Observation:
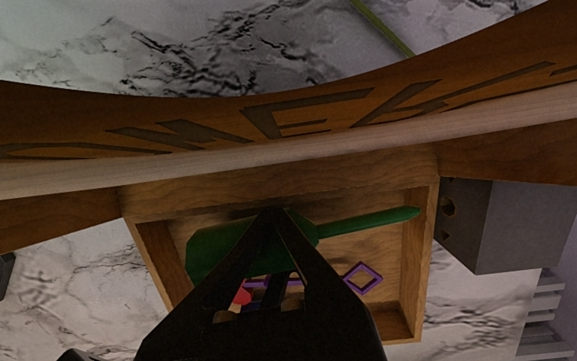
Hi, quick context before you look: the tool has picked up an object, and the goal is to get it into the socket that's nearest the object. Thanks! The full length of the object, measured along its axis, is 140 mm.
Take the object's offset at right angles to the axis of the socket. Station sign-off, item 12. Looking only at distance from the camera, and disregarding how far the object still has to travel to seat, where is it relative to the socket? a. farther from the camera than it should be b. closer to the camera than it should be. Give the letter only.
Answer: b
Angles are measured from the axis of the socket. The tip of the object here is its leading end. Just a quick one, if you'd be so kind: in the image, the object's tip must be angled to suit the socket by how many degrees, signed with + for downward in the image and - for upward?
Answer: +5°
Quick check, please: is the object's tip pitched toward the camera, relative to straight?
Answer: Yes
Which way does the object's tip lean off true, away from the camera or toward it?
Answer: Toward
